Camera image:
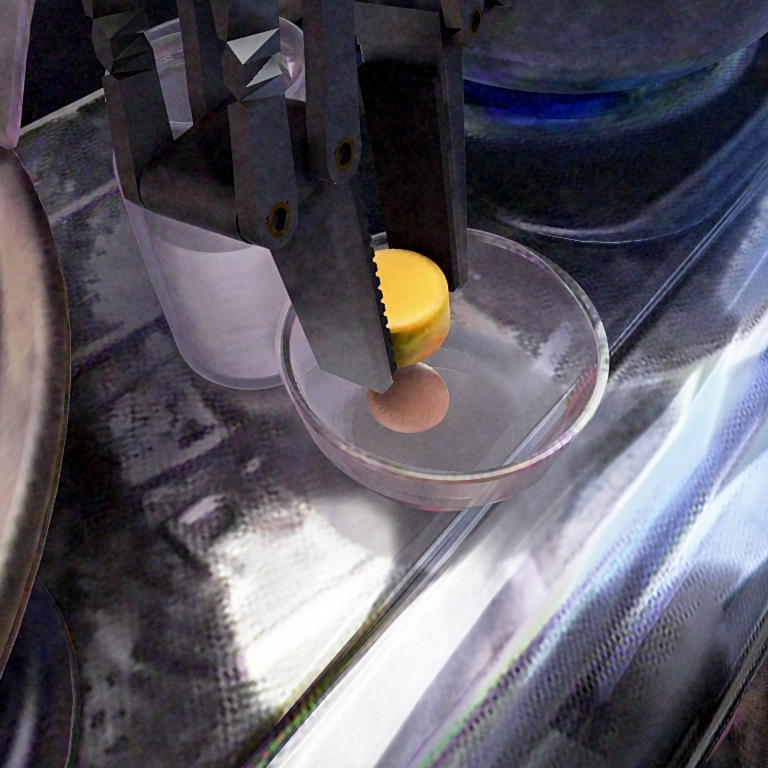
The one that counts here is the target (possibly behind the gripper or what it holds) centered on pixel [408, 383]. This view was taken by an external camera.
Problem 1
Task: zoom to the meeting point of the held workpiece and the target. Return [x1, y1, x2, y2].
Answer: [300, 230, 510, 440]
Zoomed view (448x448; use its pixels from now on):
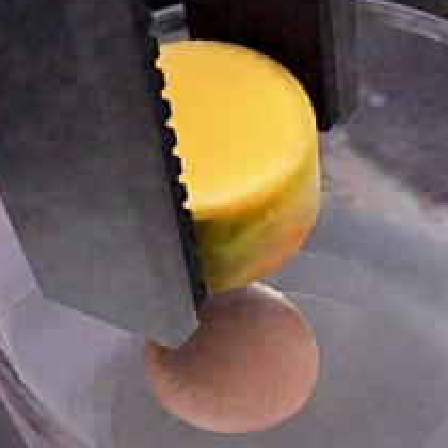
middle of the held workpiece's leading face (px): [199, 202]
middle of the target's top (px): [230, 328]
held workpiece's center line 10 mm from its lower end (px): [194, 147]
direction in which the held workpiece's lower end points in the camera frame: [0.07, 0.62, 0.78]
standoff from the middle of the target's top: 23 mm
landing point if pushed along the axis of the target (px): [198, 308]
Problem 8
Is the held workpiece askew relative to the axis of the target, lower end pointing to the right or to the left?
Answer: right
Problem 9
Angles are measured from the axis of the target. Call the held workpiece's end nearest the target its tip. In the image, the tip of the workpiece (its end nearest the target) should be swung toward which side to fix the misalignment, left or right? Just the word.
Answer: left
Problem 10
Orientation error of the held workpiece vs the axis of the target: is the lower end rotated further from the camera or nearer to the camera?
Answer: nearer
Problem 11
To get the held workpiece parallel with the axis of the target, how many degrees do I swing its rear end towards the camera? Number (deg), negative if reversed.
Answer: 2
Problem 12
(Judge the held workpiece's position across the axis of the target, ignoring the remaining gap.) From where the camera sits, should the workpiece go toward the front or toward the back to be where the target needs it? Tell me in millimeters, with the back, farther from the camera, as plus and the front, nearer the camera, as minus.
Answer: -3 mm
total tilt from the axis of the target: 5°
